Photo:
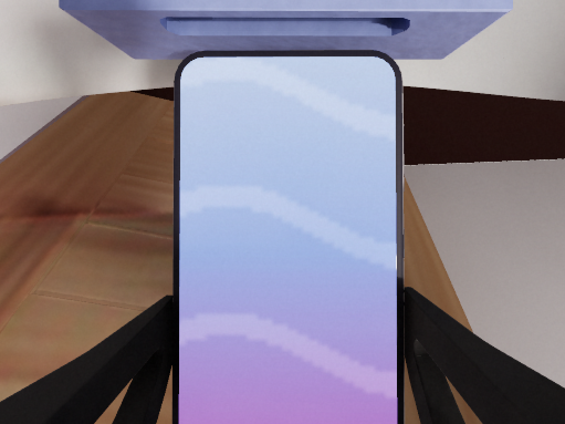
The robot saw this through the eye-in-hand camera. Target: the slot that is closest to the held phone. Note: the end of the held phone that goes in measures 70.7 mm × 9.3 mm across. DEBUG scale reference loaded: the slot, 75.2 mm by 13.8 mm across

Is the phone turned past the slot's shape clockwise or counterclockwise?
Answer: counterclockwise
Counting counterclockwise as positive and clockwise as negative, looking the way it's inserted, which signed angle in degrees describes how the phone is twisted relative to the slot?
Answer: 2°
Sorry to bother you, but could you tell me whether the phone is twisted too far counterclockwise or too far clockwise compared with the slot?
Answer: Counterclockwise
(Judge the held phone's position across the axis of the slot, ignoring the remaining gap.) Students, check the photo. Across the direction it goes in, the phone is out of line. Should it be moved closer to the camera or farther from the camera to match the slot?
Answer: Closer
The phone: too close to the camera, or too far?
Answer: Too far
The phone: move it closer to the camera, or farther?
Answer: Closer
